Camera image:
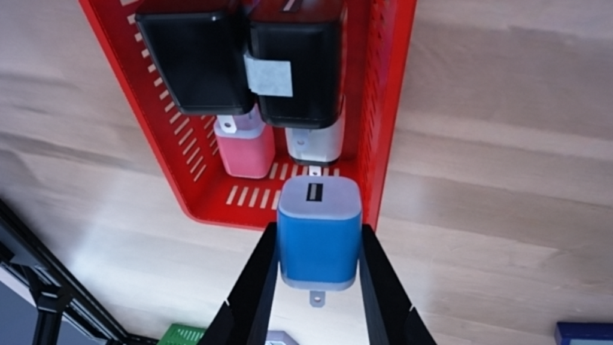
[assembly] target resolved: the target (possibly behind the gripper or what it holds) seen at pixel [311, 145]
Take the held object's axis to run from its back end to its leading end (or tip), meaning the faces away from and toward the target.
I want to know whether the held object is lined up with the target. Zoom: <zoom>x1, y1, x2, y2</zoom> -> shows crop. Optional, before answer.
<zoom>200, 30, 470, 300</zoom>
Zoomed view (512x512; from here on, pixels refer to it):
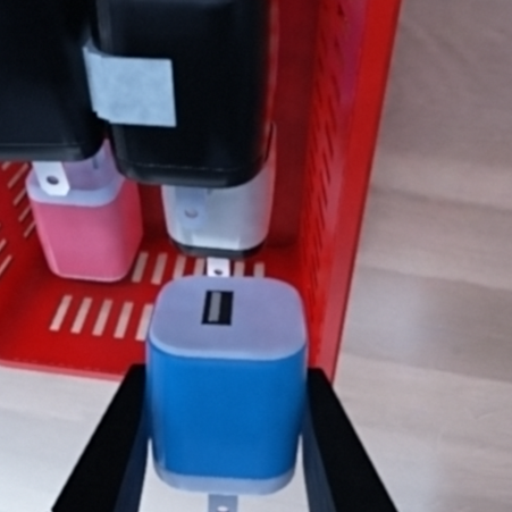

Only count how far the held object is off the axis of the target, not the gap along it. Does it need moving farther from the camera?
No.

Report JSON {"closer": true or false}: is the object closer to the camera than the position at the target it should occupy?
{"closer": false}

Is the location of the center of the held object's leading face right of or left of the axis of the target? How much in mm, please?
10.9 mm right

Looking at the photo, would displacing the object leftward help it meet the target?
Yes

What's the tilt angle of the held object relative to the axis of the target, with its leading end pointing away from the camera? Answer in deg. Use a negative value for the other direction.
18

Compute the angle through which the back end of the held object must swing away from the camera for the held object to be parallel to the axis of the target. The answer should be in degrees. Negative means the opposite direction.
18

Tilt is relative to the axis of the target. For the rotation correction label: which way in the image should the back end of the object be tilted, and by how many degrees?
Left, 3°
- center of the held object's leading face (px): (229, 337)
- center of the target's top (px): (211, 218)
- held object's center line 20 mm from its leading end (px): (225, 394)
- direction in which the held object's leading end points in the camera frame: [0.08, -0.47, 0.88]
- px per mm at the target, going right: 3.8
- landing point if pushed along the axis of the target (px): (250, 232)
